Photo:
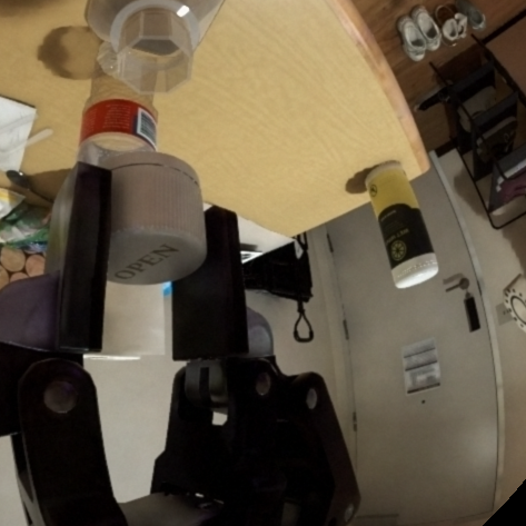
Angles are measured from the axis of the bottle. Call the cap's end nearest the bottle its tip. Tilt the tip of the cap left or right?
Right
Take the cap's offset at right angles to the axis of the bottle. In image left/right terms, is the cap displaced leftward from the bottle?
Yes
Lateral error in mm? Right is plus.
-3.4 mm
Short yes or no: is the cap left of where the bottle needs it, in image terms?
Yes
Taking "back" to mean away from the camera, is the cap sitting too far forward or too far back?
too far back
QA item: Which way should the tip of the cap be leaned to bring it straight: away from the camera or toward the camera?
The tip should be leaned 6° toward the camera.
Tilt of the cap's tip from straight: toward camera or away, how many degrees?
Away, 6°
